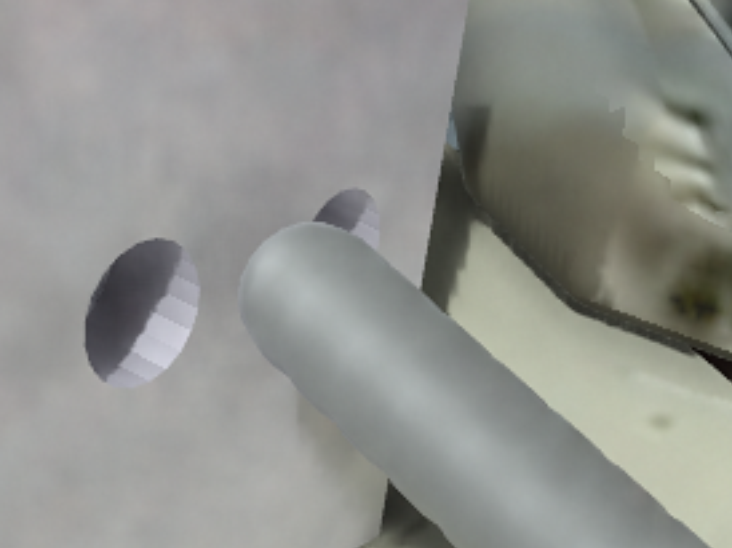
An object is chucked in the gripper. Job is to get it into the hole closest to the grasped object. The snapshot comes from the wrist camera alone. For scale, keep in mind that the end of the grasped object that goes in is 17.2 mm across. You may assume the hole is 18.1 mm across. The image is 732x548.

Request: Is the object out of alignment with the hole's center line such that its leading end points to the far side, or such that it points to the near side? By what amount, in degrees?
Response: 18 degrees to the far side
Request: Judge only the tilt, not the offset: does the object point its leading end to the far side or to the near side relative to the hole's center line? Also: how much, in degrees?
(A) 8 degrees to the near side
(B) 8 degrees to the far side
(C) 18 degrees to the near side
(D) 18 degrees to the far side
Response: D
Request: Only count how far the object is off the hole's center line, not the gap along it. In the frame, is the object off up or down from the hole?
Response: up
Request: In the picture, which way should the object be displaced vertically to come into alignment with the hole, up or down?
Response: Down
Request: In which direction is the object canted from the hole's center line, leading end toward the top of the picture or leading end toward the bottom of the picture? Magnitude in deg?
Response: 13 degrees up
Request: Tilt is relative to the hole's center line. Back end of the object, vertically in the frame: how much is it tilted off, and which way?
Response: 13°, down
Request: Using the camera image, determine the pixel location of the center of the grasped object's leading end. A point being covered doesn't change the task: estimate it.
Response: [296, 281]
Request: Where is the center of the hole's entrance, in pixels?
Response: [144, 314]
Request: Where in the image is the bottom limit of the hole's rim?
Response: [112, 386]
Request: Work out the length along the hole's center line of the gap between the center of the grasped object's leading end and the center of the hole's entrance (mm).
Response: 15.6
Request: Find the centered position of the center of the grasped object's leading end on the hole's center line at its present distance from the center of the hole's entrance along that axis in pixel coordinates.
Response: [255, 371]
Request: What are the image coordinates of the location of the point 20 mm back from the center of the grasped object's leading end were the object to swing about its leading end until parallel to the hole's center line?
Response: [444, 356]
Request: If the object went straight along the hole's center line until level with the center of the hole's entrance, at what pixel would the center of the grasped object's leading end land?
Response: [184, 225]
